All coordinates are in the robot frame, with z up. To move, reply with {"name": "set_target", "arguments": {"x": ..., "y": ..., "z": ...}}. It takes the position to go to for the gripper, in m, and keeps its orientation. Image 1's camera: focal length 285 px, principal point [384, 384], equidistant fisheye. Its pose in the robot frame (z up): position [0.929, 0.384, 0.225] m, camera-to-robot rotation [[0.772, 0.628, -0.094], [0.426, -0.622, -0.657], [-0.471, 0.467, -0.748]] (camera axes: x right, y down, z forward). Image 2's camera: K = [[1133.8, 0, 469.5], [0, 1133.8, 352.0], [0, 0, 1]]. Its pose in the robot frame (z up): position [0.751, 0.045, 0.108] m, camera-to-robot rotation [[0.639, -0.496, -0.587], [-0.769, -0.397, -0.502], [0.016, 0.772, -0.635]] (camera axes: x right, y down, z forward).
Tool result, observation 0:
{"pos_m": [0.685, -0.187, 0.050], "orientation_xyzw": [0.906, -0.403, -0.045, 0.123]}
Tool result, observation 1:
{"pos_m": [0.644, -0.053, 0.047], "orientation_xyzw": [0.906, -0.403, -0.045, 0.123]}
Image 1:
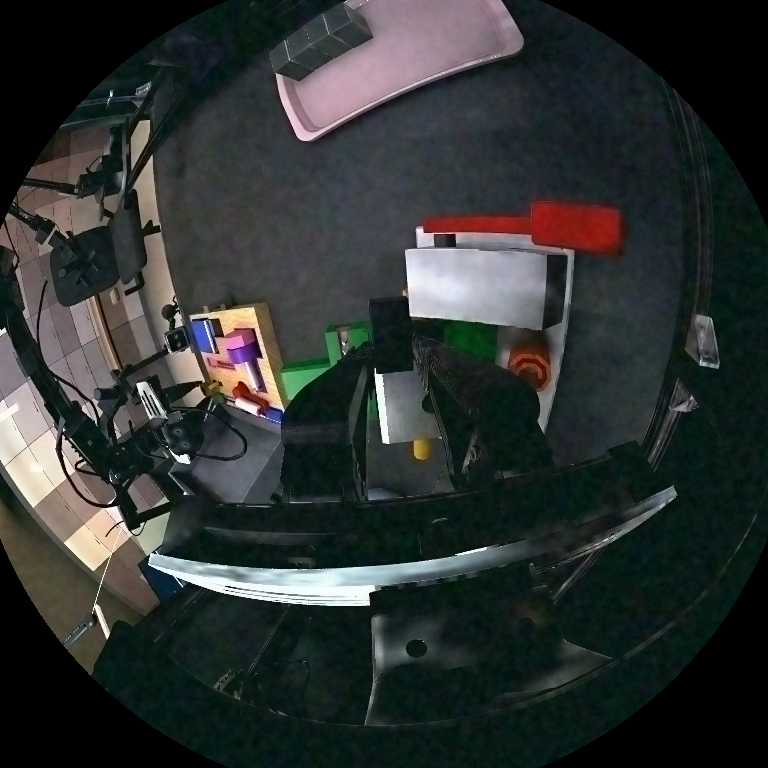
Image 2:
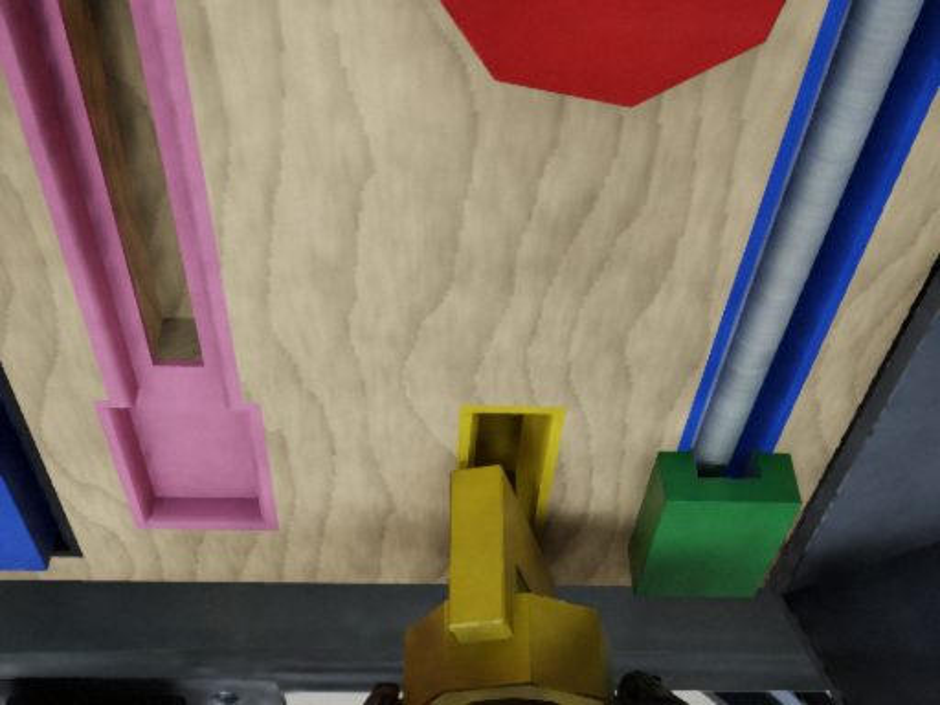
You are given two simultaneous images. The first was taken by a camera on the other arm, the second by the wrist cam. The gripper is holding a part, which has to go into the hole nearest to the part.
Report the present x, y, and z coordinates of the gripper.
[0.644, -0.053, 0.047]
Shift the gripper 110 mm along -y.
{"name": "set_target", "arguments": {"x": 0.644, "y": -0.163, "z": 0.047}}
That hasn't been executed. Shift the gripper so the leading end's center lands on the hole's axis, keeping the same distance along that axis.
{"name": "set_target", "arguments": {"x": 0.648, "y": -0.049, "z": 0.047}}
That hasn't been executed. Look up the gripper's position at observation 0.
[0.685, -0.187, 0.050]
